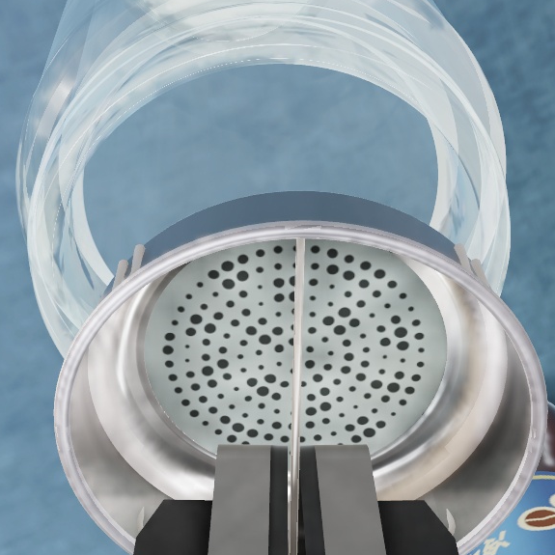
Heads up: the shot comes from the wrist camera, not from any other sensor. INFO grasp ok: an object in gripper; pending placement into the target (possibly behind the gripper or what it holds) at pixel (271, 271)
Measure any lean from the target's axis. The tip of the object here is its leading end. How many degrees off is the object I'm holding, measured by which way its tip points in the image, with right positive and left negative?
4°
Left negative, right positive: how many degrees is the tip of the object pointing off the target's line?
4°
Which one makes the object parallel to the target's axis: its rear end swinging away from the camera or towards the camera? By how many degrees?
Towards, 1°
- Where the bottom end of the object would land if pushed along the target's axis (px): (286, 311)
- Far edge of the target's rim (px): (298, 437)
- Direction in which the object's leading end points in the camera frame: [0.03, -0.53, 0.85]
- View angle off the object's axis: 36°
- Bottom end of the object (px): (293, 355)
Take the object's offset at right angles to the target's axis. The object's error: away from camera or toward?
Away from the camera.
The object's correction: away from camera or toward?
Toward the camera.
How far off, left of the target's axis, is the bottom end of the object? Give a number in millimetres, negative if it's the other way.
-1.0
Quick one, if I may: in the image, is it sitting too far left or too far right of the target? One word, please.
right
